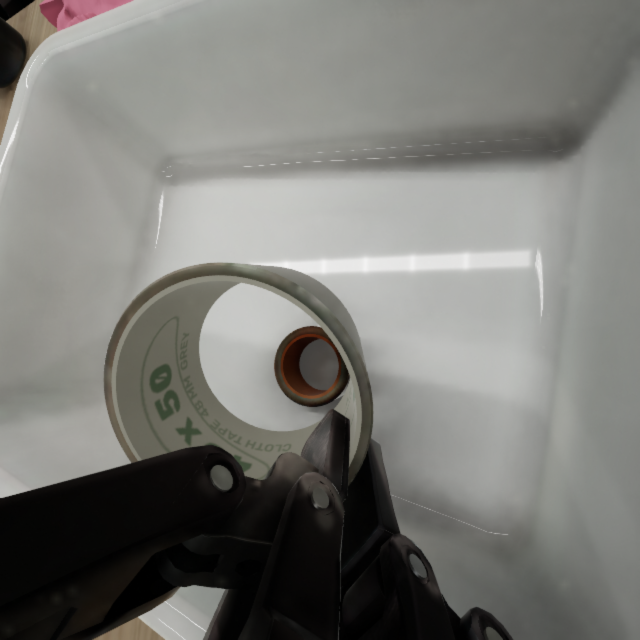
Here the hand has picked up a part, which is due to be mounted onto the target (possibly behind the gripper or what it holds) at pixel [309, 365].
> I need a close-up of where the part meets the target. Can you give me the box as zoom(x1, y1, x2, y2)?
zoom(100, 170, 420, 490)
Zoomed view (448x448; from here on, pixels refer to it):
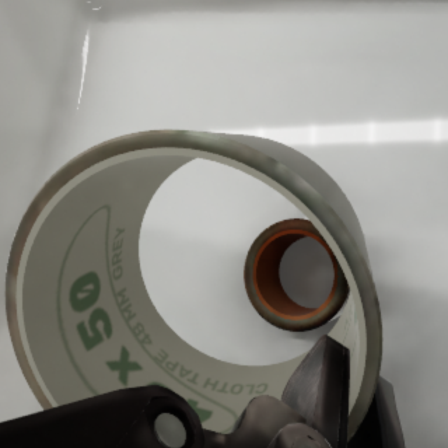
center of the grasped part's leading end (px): (243, 263)
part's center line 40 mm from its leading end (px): (198, 318)
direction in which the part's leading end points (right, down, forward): [0.09, -0.18, 0.98]
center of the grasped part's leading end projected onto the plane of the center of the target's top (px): (280, 262)

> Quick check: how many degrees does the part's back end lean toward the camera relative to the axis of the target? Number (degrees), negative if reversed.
13.0

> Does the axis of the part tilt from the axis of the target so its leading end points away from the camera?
yes

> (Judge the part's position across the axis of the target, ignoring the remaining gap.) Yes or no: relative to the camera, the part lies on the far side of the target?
Yes

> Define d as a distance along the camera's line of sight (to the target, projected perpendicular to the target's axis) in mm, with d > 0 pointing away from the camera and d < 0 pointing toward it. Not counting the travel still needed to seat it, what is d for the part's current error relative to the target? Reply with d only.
5.7

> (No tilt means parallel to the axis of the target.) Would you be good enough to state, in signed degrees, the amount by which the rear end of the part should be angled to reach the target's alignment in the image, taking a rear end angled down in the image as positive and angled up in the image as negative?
-18.8°

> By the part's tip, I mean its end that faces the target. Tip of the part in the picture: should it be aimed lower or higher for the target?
lower
